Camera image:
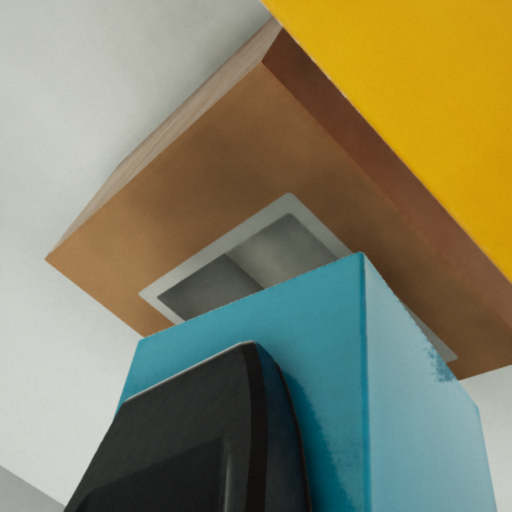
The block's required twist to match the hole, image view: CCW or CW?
CCW
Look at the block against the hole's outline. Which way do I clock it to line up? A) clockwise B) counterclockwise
B
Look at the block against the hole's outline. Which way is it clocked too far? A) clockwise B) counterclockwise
A
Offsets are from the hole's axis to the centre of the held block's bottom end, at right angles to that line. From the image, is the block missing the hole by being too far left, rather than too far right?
No
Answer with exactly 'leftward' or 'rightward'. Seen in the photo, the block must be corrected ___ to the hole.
leftward
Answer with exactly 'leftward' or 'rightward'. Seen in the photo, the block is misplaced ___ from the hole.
rightward
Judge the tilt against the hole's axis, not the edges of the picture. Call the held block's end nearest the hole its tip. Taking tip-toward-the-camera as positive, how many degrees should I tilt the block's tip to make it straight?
1.7 degrees
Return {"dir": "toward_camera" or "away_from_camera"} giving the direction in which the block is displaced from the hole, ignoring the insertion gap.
{"dir": "toward_camera"}
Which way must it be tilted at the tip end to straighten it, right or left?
right
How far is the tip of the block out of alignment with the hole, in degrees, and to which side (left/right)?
9.7 degrees, left
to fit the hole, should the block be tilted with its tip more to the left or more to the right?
right
